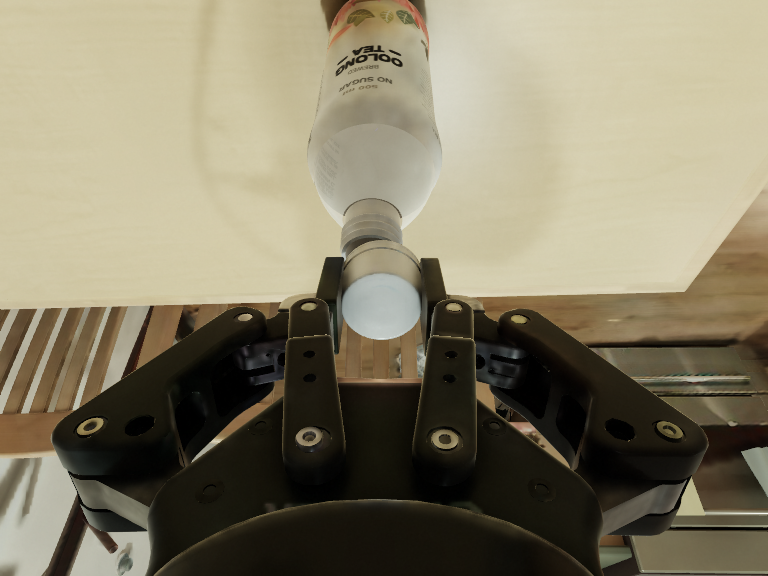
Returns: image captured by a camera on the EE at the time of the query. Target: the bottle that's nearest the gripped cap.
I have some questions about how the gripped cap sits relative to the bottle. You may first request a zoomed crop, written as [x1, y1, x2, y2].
[300, 190, 480, 370]
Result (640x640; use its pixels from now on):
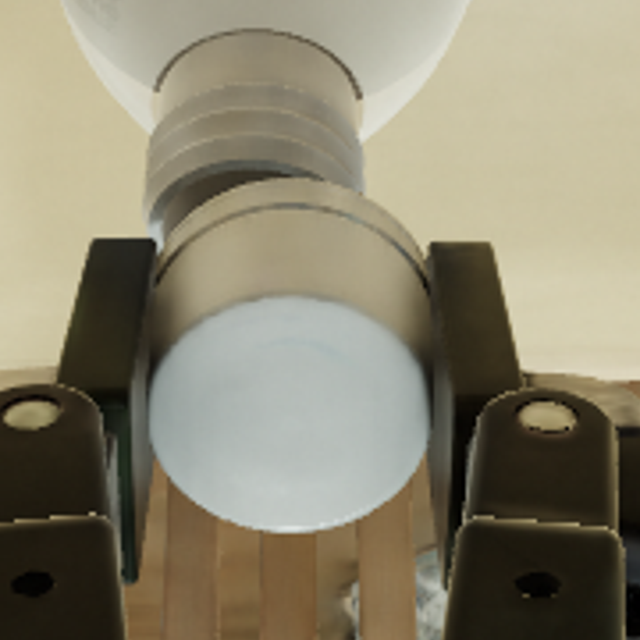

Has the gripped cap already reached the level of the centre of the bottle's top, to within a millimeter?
no

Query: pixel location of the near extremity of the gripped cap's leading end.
(296, 176)

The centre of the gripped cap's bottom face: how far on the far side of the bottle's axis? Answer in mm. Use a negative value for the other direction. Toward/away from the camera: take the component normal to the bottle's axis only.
-0.7

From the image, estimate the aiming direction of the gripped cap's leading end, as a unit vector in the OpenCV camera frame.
[0.01, -0.51, 0.86]

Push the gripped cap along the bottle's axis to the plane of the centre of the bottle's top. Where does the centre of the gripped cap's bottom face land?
(292, 231)

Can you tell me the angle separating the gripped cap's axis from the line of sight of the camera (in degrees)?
29 degrees

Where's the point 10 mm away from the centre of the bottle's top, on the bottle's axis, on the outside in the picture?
(250, 298)

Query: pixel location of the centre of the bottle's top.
(253, 233)

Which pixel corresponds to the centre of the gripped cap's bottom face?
(291, 308)

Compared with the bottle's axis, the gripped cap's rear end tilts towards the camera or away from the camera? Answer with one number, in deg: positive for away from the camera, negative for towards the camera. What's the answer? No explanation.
-21

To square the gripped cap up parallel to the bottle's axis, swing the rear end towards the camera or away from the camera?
away

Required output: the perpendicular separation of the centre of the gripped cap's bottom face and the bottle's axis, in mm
4.7 mm
